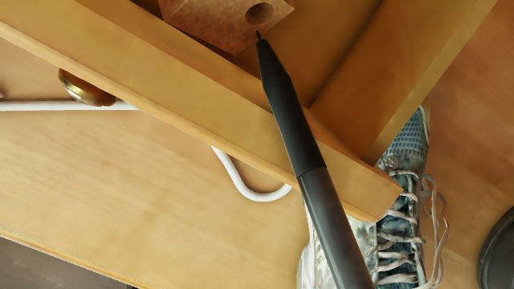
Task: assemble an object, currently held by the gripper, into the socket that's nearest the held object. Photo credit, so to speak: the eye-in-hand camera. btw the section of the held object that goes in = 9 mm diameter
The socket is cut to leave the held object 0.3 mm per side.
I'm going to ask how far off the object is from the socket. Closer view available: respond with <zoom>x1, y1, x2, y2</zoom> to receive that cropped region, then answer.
<zoom>180, 0, 310, 130</zoom>
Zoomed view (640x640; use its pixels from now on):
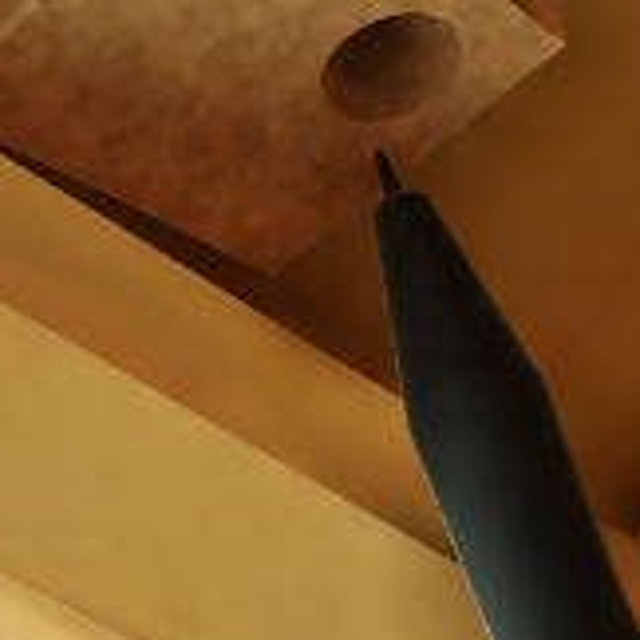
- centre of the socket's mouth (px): (391, 68)
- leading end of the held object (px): (377, 150)
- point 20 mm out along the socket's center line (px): (491, 315)
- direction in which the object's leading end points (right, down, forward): [-0.31, -0.87, 0.38]
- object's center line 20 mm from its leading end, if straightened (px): (475, 401)
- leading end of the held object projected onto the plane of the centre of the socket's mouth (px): (360, 106)
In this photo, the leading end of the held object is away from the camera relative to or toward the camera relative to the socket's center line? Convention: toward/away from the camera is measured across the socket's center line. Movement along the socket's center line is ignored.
away
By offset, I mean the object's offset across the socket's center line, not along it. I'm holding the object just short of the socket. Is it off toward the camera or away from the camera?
It's off away from the camera.
